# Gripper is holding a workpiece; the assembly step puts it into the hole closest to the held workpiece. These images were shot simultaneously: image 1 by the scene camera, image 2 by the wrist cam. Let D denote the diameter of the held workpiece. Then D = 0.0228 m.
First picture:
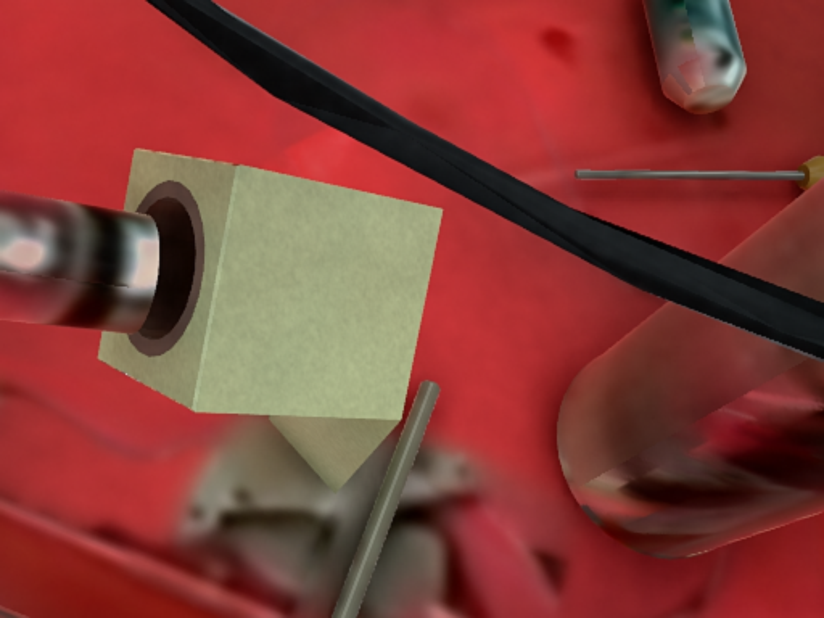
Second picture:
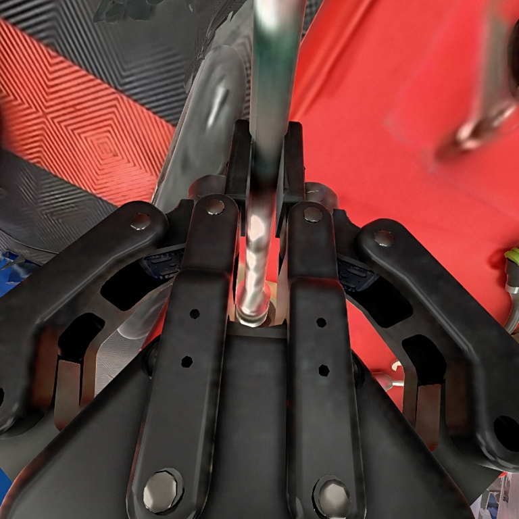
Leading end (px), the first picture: [138, 274]
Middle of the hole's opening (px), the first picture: [159, 268]
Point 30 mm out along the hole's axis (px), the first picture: [3, 247]
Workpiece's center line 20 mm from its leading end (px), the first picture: [30, 259]
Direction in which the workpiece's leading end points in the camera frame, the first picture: [0.84, 0.12, 0.53]
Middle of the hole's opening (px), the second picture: [254, 315]
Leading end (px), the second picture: [251, 312]
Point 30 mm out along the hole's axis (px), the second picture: [252, 300]
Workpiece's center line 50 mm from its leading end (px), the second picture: [255, 274]
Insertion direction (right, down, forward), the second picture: [0.02, 0.50, 0.86]
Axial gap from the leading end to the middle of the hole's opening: 4.2 mm
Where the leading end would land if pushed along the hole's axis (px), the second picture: [251, 314]
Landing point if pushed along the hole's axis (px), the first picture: [158, 276]

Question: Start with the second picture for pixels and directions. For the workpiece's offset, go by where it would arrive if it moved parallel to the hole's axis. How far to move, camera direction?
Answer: 0.8 mm toward the camera.

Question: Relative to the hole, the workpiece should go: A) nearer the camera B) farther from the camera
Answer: A

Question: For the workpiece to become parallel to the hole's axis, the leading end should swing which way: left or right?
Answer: Right

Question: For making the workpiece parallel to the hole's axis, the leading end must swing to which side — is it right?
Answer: Yes

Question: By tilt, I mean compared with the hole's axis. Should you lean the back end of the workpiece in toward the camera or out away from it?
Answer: toward

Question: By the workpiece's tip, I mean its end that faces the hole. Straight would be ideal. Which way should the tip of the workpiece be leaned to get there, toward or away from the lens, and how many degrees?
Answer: Away from the lens, 7.0°

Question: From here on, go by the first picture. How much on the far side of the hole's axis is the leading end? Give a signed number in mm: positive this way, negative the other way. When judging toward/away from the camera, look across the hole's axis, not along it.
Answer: -0.2
